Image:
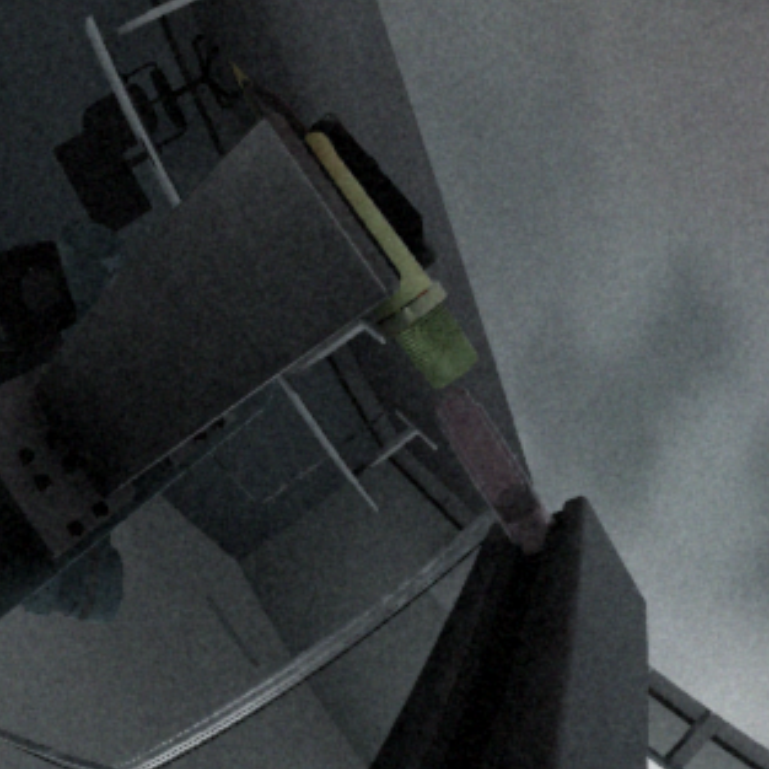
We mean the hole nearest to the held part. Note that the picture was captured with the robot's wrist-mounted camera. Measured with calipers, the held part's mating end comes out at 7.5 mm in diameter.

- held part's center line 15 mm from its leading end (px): (496, 473)
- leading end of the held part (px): (449, 397)
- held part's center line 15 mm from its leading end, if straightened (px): (504, 470)
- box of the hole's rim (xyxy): [436, 358, 476, 386]
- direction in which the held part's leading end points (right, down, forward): [-0.50, -0.86, -0.05]
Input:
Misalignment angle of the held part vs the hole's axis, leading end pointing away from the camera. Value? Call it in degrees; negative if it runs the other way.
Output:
-3
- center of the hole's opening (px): (456, 372)
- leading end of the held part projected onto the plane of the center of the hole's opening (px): (439, 384)
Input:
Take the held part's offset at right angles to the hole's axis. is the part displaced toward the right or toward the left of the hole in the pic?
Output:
toward the left
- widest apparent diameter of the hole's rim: 48 px
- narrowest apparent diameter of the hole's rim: 10 px
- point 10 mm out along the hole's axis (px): (494, 423)
